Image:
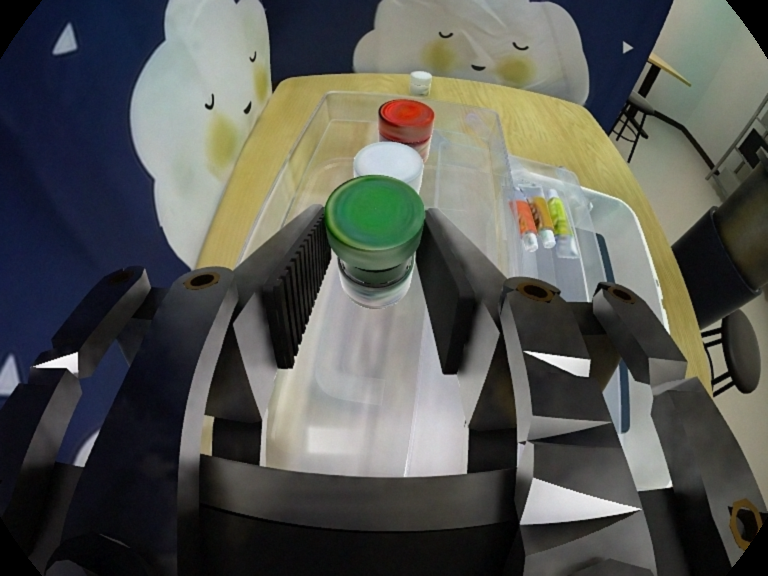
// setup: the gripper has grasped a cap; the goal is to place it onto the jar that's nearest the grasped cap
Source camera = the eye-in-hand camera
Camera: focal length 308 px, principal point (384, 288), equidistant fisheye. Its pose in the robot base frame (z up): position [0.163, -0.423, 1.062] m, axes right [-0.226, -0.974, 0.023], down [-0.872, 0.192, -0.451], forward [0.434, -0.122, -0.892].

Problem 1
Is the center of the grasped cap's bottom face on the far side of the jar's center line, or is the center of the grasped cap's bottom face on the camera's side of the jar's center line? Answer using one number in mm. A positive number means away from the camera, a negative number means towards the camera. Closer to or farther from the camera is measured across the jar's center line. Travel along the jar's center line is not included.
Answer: -3
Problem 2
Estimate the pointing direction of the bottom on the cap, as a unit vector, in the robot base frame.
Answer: [0.01, 0.01, -1.00]
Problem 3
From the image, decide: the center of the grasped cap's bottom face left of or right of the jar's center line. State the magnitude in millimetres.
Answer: 1 mm left
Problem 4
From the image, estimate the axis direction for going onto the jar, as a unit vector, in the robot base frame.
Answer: [0.00, 0.00, -1.00]
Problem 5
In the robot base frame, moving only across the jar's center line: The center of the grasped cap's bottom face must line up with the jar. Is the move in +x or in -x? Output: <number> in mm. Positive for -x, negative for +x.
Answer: -2
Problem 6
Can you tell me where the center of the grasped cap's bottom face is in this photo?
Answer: (374, 229)
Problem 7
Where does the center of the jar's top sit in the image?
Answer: (375, 241)
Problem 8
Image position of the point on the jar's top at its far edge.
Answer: (375, 214)
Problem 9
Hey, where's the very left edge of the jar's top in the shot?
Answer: (339, 241)
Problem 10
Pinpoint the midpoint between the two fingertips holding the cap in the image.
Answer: (374, 234)
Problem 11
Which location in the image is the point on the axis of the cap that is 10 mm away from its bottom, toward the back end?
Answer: (374, 211)
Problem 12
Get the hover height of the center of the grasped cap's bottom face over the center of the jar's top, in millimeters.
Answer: 11
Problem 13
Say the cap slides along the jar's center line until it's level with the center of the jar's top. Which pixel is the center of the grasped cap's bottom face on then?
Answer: (374, 247)
